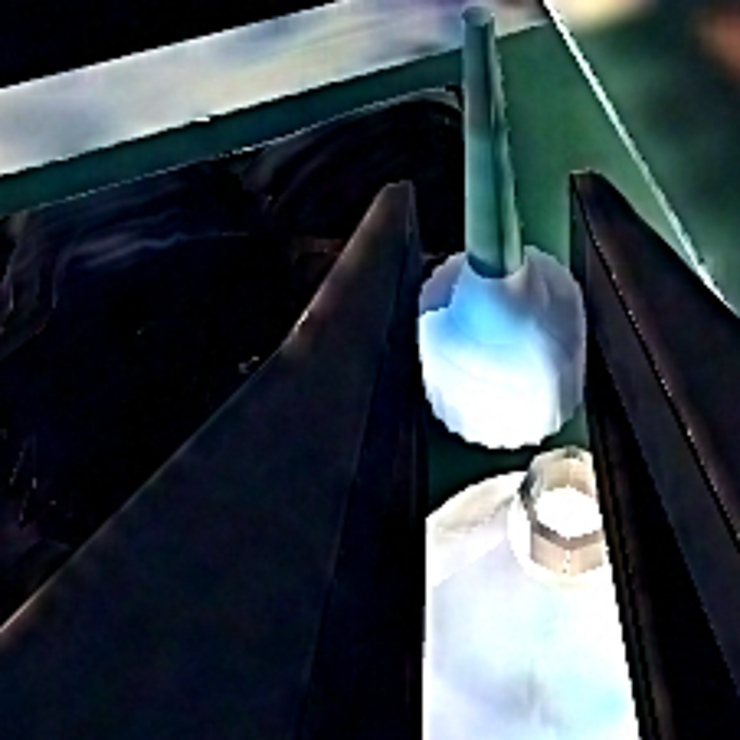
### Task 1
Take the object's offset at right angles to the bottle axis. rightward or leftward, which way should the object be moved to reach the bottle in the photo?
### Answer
rightward
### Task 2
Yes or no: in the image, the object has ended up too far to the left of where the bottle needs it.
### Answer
Yes
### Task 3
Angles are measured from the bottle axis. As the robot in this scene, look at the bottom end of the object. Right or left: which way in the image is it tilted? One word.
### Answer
right
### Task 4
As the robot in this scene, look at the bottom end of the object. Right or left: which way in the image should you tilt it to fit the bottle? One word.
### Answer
left
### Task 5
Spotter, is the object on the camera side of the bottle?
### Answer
Yes
